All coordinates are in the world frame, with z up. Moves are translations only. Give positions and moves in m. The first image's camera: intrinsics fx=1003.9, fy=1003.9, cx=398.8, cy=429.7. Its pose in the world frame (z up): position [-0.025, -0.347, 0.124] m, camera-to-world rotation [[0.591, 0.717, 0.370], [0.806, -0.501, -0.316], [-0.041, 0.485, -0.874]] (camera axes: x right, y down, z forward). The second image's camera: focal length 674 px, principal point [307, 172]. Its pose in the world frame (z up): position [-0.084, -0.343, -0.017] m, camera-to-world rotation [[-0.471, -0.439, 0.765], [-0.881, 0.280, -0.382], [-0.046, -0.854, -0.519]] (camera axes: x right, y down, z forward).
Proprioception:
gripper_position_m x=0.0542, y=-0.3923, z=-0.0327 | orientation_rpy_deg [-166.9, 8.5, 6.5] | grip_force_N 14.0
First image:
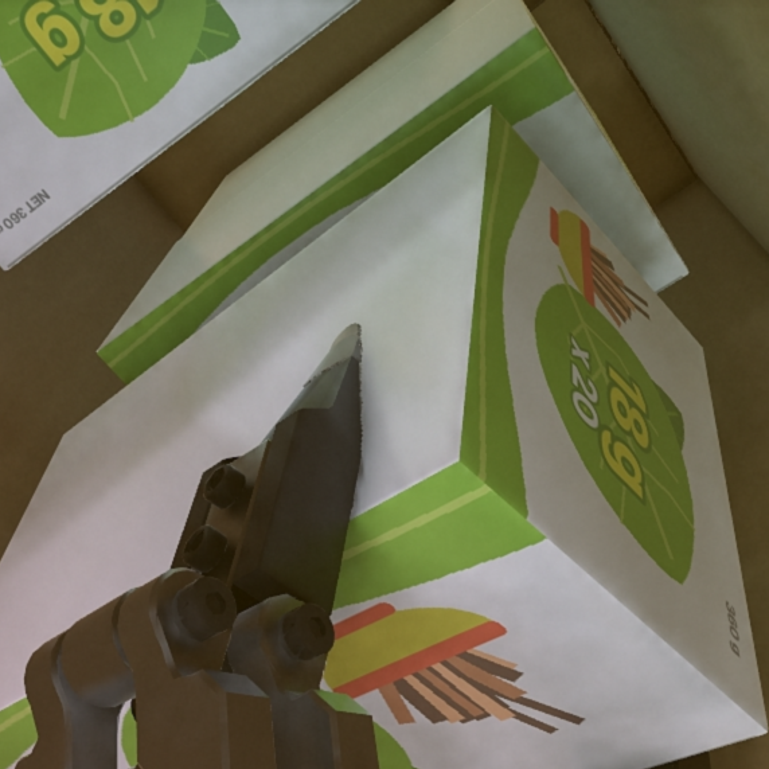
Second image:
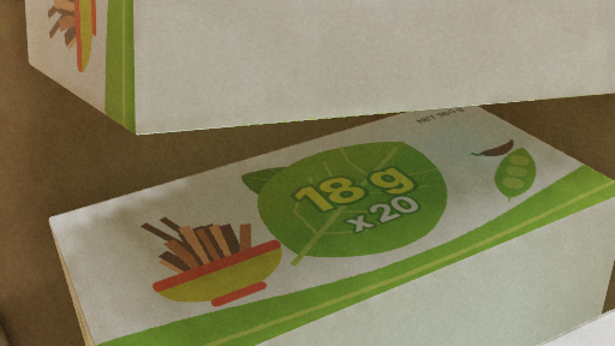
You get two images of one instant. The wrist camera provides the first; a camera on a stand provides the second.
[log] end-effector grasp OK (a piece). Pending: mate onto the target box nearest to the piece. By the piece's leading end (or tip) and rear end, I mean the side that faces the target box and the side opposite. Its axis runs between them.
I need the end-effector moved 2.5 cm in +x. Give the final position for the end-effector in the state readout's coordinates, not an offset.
x=0.0792, y=-0.3923, z=-0.0327

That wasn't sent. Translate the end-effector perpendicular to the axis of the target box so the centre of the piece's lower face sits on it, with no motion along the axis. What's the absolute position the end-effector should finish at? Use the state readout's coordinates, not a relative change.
x=0.0518, y=-0.3851, z=-0.0327

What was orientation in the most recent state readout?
[-166.9, 8.5, 6.5]
